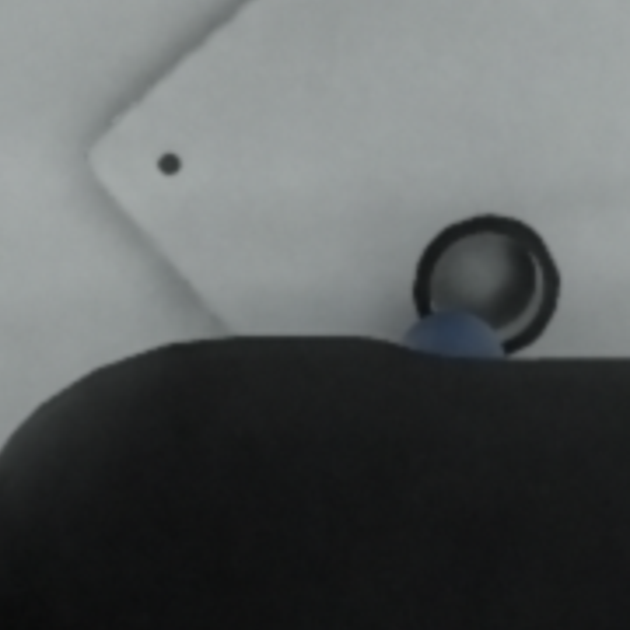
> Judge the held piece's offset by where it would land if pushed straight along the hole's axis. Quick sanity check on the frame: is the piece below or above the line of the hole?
Below

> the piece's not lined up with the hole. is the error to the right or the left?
to the left

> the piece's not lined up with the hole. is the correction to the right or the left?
to the right
